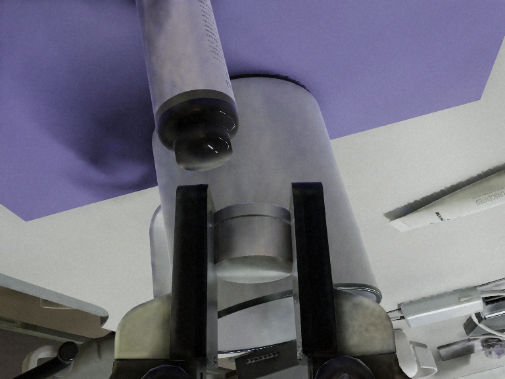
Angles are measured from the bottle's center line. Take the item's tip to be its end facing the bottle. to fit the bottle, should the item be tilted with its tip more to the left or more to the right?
left
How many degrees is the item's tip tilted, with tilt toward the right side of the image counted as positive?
10°
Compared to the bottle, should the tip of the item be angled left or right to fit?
Left.
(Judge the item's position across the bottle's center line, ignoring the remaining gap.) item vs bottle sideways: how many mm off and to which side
8.7 mm, right
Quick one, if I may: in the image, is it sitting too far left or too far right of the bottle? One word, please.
right
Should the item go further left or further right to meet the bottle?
left
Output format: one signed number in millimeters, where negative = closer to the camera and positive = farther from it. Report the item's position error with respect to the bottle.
-4.2
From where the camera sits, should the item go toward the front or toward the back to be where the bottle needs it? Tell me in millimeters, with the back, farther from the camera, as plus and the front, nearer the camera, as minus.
+4.2 mm
